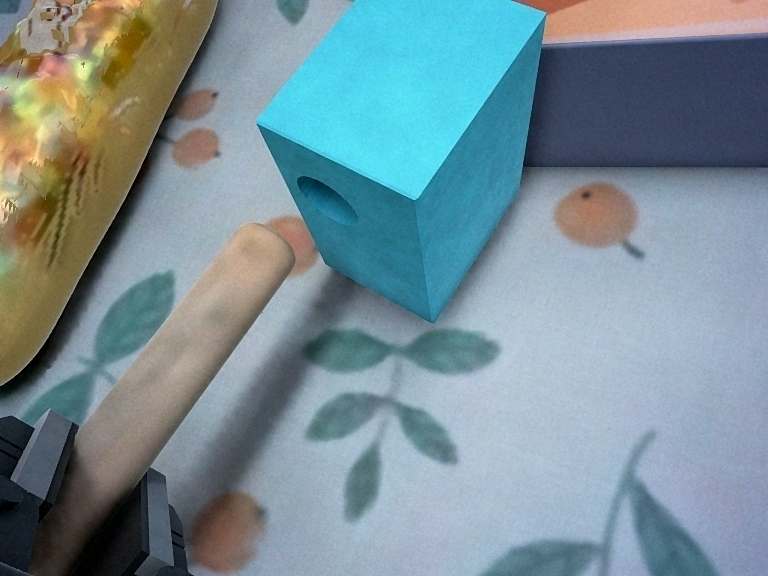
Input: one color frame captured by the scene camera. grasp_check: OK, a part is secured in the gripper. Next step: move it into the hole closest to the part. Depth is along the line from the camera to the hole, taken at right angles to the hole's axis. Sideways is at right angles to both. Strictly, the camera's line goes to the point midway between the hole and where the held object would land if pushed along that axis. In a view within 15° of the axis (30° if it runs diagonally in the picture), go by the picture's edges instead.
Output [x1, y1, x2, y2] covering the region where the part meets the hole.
[50, 100, 400, 450]
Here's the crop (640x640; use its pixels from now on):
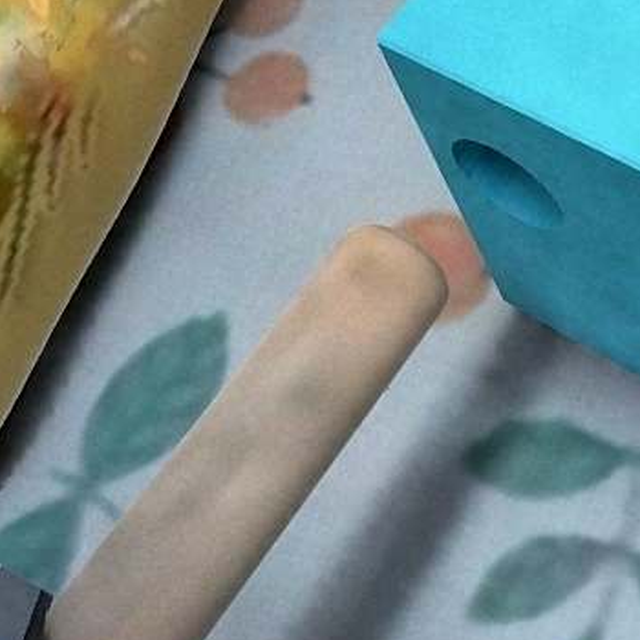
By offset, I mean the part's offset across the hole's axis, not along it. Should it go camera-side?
Yes.
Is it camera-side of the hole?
No.
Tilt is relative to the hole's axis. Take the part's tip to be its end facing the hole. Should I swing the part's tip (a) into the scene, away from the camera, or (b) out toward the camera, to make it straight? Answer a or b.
b
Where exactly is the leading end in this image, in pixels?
(413, 246)
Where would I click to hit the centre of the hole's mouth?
(508, 186)
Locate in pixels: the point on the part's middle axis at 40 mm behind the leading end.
(218, 505)
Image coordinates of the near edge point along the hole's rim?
(523, 168)
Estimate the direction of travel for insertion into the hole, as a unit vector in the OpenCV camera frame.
[0.54, -0.80, 0.27]
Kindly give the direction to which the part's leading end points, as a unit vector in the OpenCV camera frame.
[0.51, -0.79, 0.33]
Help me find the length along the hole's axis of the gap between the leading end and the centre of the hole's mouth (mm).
12 mm
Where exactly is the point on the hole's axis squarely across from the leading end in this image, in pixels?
(453, 259)
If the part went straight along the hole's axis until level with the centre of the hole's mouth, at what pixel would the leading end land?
(467, 176)
